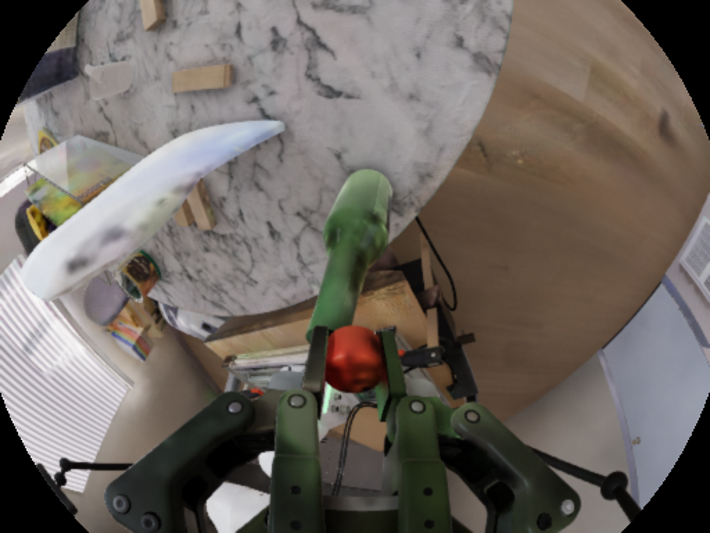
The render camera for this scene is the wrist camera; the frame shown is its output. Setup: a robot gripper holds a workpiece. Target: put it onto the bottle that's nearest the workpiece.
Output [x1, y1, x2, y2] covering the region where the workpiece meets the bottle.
[280, 260, 440, 420]
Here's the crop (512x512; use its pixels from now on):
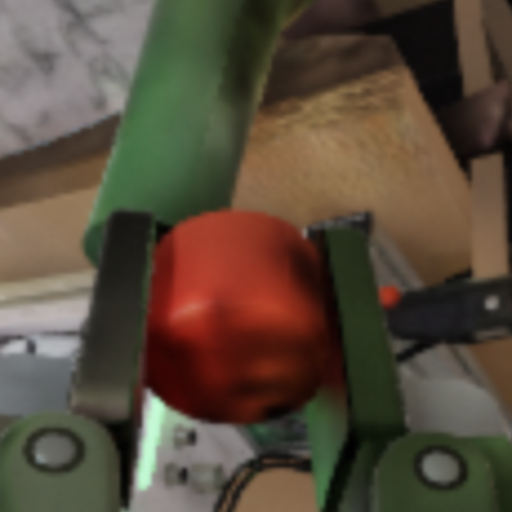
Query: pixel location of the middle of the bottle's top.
(149, 259)
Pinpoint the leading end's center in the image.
(235, 276)
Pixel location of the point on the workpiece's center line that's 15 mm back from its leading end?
(236, 353)
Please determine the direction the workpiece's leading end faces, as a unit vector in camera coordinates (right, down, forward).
[-0.02, -0.42, 0.91]
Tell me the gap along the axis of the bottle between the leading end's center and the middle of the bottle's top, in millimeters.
3.9 mm
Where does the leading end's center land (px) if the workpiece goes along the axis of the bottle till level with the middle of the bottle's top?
(239, 254)
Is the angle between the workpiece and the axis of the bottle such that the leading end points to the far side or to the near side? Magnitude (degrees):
far side, 16 deg
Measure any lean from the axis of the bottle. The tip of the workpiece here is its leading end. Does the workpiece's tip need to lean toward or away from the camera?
It needs to lean toward the camera.
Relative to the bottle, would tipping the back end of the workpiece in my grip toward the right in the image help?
No
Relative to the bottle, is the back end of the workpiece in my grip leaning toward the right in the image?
Yes
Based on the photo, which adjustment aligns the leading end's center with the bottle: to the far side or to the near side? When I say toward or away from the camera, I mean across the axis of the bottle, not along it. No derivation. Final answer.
far side
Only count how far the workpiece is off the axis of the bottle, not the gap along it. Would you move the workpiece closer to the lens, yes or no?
No
